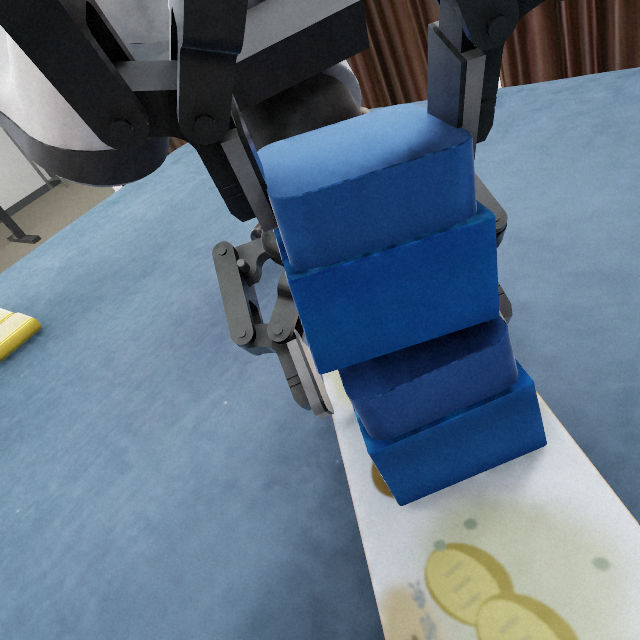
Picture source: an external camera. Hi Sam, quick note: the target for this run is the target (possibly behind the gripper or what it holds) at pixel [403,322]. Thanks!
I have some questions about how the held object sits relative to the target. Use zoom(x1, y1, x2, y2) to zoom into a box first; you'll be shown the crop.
zoom(180, 40, 570, 430)
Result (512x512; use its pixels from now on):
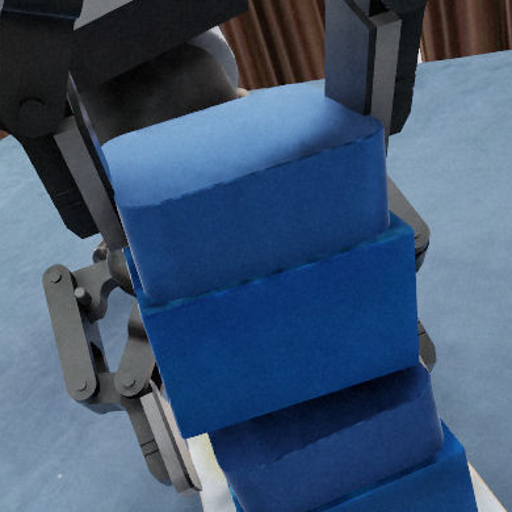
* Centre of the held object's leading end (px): (265, 338)
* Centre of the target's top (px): (293, 370)
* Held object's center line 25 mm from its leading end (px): (249, 263)
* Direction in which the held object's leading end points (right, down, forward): [0.24, 0.79, 0.57]
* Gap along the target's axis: 7 mm
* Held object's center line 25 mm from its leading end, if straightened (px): (236, 268)
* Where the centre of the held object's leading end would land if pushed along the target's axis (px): (273, 356)
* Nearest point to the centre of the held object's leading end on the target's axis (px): (286, 351)
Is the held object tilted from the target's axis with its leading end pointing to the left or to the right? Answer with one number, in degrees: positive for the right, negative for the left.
-9
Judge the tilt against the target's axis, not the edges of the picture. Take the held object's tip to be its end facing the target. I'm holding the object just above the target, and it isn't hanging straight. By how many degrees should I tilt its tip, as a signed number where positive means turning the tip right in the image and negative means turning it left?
9°
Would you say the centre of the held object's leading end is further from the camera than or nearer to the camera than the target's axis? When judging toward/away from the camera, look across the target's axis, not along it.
Further
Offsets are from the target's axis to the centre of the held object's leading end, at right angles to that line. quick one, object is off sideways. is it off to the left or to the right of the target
to the left
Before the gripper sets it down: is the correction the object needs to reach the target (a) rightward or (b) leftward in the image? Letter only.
a
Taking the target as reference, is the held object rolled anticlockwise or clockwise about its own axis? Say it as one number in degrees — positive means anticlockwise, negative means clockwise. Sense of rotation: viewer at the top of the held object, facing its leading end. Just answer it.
1
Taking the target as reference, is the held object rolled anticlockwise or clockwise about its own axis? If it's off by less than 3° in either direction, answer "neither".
neither
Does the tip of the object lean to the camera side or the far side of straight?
It leans to the camera side, by 2°.
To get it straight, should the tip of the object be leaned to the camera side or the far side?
Lean it 2° to the far side.
